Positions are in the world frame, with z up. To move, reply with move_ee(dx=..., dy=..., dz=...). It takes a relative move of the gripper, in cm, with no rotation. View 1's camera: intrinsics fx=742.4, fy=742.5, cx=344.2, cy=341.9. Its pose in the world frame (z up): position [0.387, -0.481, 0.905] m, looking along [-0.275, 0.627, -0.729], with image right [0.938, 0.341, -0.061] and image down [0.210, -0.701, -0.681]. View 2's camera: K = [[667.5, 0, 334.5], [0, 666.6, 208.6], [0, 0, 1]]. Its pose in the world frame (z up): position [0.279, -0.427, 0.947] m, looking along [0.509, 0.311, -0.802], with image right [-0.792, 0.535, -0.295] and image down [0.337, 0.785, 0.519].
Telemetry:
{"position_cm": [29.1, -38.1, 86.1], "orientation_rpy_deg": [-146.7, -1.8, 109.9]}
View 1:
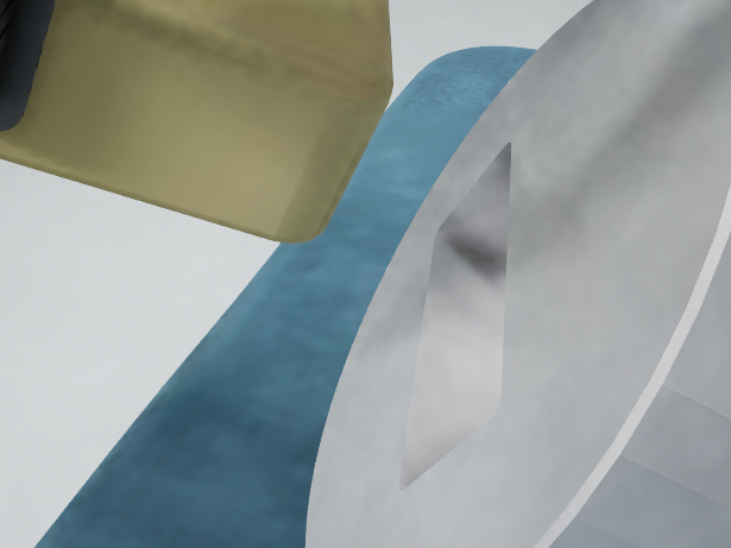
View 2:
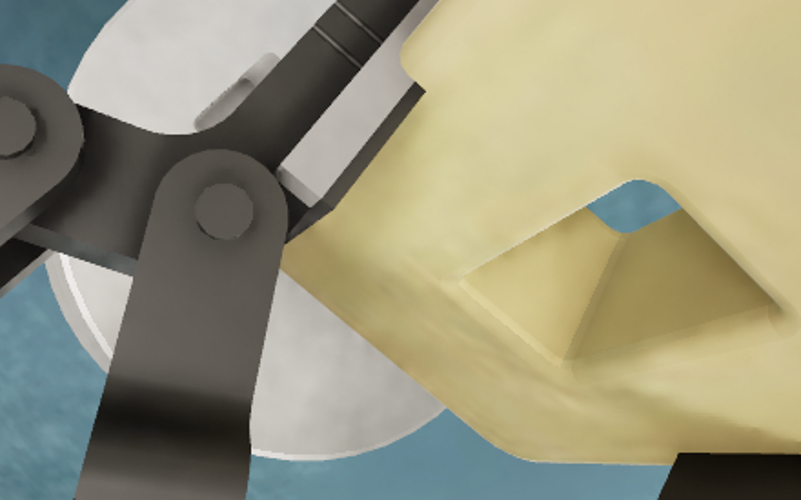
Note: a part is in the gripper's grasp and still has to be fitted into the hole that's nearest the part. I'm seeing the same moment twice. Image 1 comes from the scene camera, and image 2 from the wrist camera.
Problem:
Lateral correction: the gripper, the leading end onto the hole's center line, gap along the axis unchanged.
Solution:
move_ee(dx=-0.7, dy=-2.1, dz=-1.8)
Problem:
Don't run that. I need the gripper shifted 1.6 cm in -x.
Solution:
move_ee(dx=-1.6, dy=0.0, dz=0.0)
